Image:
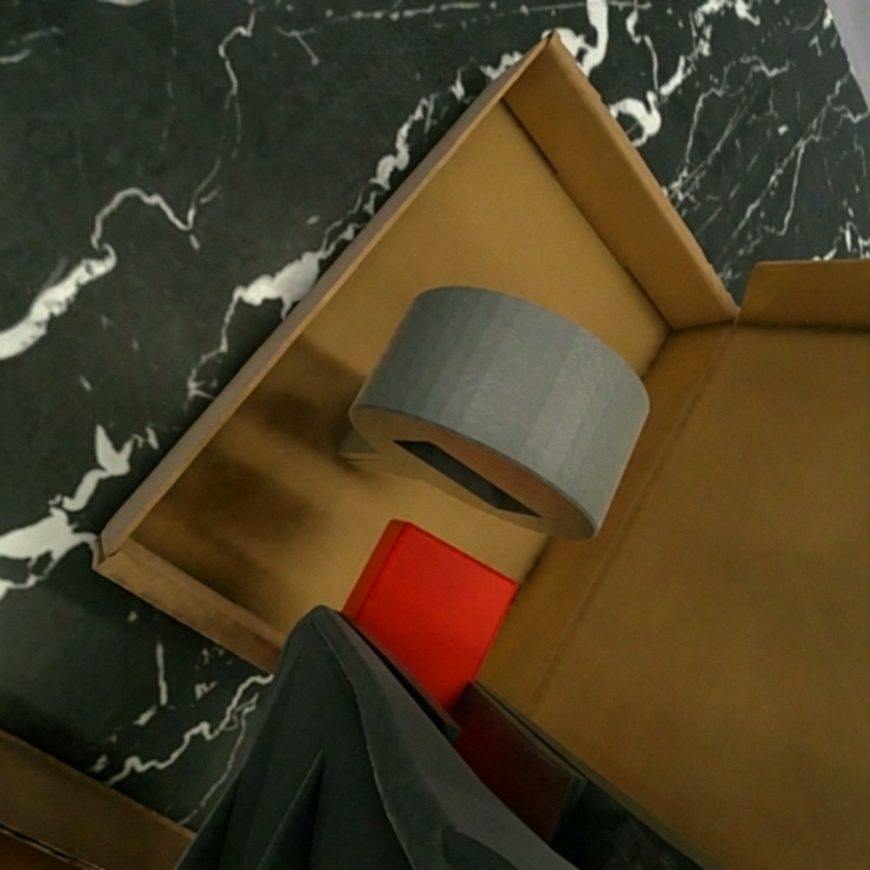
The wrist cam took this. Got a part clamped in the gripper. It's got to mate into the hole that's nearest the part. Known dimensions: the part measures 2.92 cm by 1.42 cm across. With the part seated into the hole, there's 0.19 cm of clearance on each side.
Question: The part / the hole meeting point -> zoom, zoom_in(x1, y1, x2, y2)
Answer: zoom_in(210, 340, 590, 720)
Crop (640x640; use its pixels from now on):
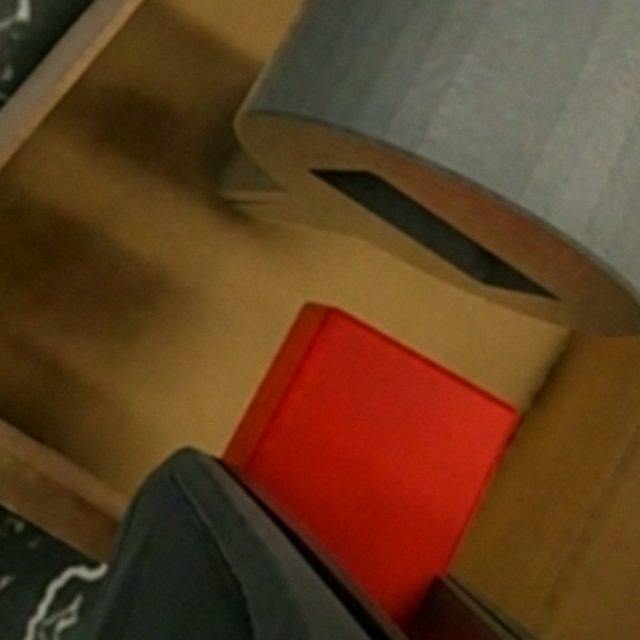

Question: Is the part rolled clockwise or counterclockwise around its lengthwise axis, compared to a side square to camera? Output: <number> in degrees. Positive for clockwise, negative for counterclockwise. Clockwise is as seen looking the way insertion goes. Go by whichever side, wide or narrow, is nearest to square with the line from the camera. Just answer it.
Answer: 21.0

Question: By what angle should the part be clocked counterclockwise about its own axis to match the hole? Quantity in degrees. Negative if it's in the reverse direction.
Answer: -12.0

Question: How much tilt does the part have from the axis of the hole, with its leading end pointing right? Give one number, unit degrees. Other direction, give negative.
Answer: 0.9

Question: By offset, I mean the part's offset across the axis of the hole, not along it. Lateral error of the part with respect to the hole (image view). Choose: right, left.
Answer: Right

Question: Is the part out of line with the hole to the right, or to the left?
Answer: right

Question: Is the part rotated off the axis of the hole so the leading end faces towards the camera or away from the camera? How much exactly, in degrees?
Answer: towards, 1.2 degrees

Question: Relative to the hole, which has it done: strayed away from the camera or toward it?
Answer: away

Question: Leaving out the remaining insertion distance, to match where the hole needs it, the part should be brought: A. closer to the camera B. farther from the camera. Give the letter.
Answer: A

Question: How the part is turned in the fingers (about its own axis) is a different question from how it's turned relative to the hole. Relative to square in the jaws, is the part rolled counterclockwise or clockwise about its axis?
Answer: counterclockwise
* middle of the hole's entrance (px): (433, 234)
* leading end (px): (412, 352)
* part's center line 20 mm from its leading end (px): (340, 496)
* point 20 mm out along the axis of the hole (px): (363, 377)
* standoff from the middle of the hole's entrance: 14.1 mm
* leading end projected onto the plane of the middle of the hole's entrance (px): (458, 257)
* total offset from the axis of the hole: 7.6 mm
